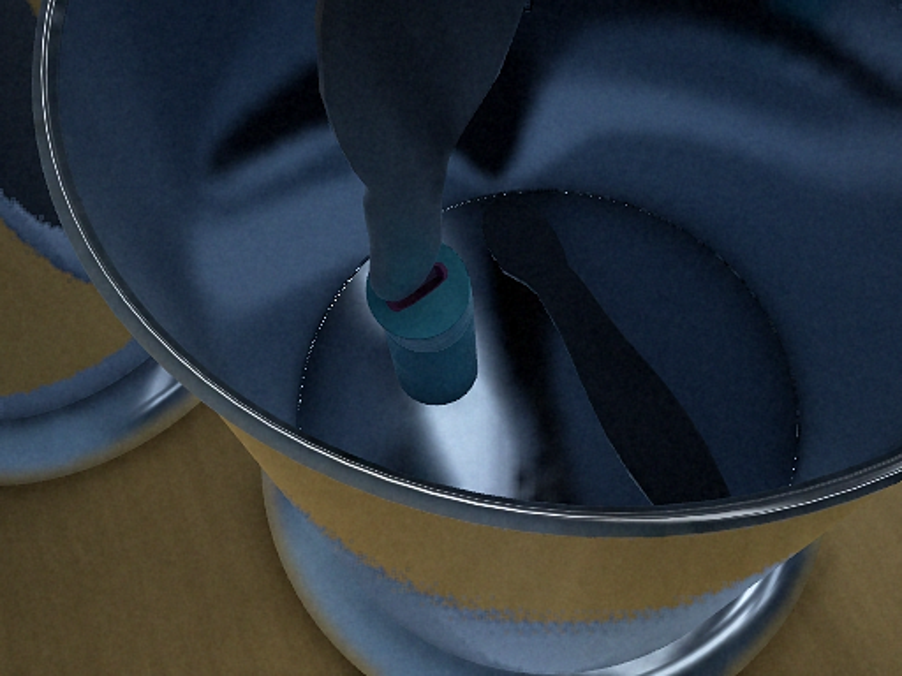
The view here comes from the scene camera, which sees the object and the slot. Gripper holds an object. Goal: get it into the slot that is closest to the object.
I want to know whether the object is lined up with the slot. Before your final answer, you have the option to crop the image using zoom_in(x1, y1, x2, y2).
zoom_in(320, 170, 500, 350)
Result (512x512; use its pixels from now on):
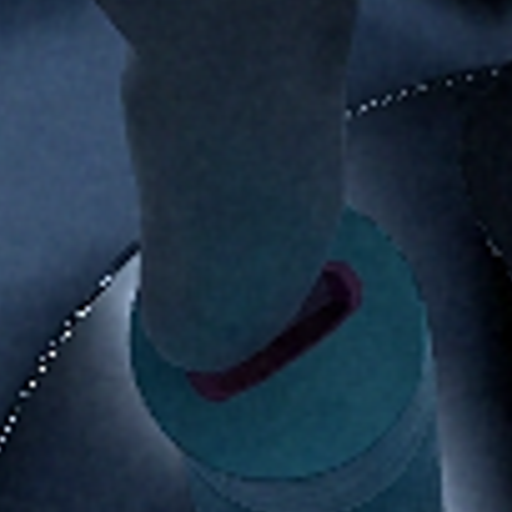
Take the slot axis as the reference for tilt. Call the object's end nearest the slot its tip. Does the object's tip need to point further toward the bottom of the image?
Yes
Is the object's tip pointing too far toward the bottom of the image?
No
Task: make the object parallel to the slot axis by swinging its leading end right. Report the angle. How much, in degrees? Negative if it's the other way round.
6
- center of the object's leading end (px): (244, 338)
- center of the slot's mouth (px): (276, 333)
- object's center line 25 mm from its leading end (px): (246, 284)
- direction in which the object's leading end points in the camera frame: [-0.05, 0.07, 1.00]
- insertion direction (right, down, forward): [0.05, 0.13, 0.99]
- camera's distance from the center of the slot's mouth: 18.4 cm
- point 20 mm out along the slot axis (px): (249, 273)
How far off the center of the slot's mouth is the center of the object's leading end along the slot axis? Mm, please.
Unclear when looking along the axis: roughly 0 to 15 mm. A look from the side would help.
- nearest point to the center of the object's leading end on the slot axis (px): (274, 328)
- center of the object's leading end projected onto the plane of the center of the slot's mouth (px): (247, 343)
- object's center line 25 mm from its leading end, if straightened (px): (203, 261)
